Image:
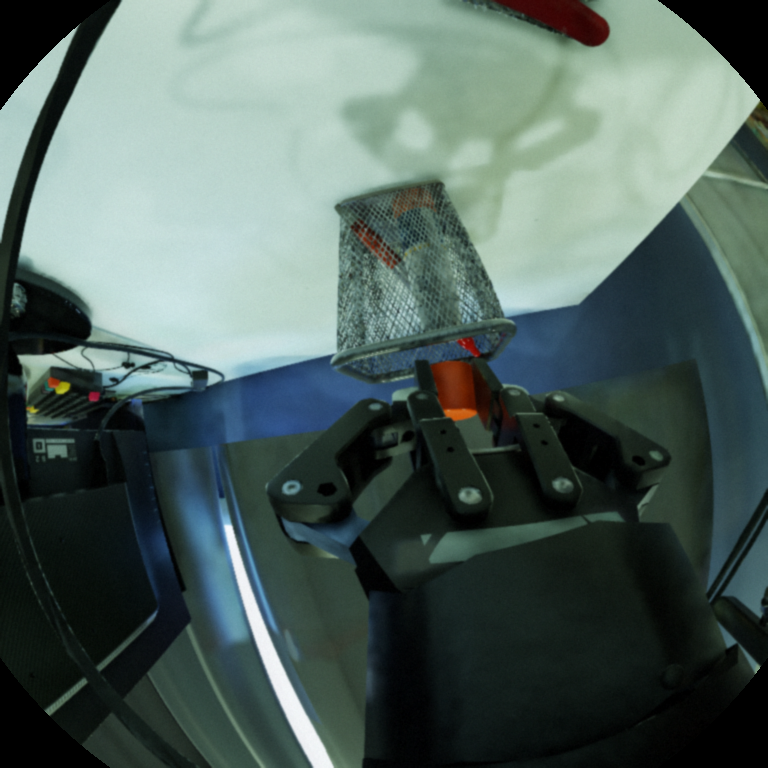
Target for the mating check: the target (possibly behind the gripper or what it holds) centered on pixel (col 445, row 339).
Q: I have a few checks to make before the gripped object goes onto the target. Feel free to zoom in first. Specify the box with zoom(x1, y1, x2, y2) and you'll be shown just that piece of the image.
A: zoom(390, 300, 540, 450)
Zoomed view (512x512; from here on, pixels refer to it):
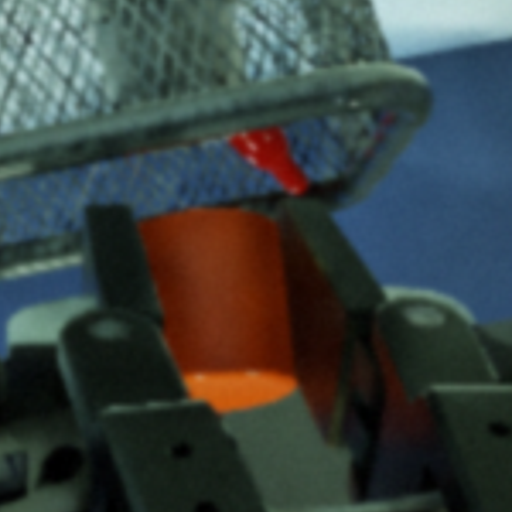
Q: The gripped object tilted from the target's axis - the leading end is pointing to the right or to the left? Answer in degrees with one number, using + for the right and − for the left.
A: 5
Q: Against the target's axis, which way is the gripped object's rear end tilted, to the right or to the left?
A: Left
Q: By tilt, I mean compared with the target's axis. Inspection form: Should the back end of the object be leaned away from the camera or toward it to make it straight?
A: The back end should be leaned 13° away from the camera.
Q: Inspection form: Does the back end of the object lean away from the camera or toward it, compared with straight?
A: The back end leans 13° toward the camera.
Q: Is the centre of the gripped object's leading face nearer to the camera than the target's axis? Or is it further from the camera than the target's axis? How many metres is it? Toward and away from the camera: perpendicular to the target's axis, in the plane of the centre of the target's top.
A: Unclear from this view: somewhere between 0.0110 m nearer and 0.0000 m. I'd look again from closer, or from another side.
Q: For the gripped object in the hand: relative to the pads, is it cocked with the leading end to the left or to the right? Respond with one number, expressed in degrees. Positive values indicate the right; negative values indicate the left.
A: 0
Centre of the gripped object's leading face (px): (197, 240)
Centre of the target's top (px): (188, 133)
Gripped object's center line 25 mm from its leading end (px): (211, 395)
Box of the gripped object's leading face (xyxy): [111, 207, 281, 269]
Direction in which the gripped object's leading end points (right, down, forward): [-0.03, -0.95, 0.32]
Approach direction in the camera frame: [-0.17, -0.98, 0.12]
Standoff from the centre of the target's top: 0.0179 m
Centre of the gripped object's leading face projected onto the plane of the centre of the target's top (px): (175, 132)
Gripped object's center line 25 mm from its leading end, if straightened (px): (226, 396)
